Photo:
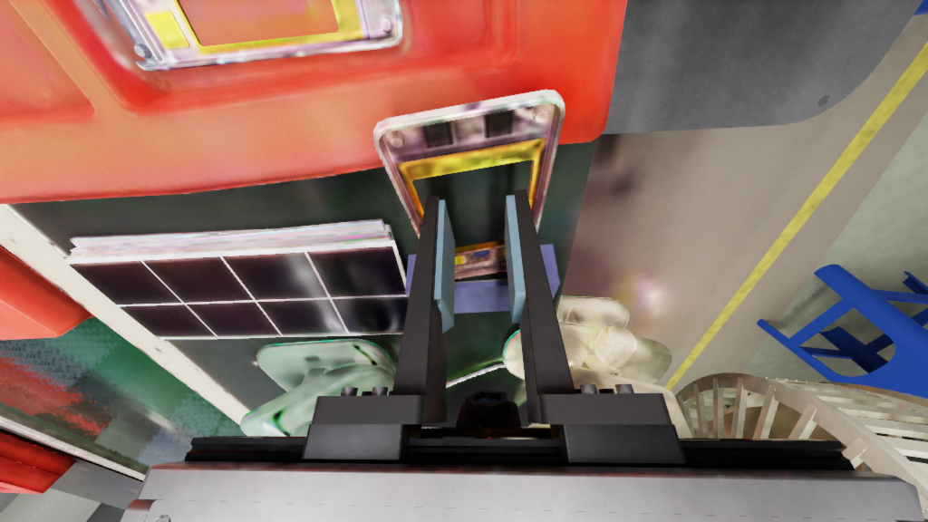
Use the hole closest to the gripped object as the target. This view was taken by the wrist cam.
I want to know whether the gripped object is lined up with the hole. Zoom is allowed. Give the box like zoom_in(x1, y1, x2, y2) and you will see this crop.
zoom_in(360, 10, 670, 320)
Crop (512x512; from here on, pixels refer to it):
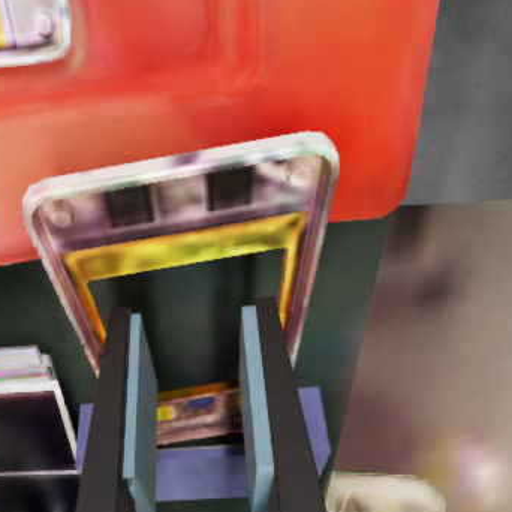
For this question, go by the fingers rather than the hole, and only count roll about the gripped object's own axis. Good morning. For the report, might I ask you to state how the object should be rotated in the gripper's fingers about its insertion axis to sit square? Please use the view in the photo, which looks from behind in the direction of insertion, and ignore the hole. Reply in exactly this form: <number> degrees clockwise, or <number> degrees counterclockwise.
7 degrees clockwise
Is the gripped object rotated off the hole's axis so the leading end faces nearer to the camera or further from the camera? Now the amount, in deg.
1° further
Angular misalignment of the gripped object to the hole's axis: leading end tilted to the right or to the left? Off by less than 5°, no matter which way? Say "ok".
ok
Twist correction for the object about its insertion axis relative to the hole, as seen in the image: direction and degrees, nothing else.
clockwise 6°
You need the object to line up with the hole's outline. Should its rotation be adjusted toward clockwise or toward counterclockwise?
It should be adjusted toward clockwise.
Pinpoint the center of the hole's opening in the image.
[198, 434]
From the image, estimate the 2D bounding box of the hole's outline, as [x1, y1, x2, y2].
[119, 416, 281, 451]
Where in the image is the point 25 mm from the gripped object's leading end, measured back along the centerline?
[200, 394]
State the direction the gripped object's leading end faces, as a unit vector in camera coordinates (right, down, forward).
[0.11, 0.45, 0.89]
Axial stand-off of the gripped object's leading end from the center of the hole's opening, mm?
1.4 mm
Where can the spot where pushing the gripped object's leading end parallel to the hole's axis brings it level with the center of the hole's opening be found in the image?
[204, 433]
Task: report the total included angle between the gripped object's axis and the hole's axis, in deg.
1
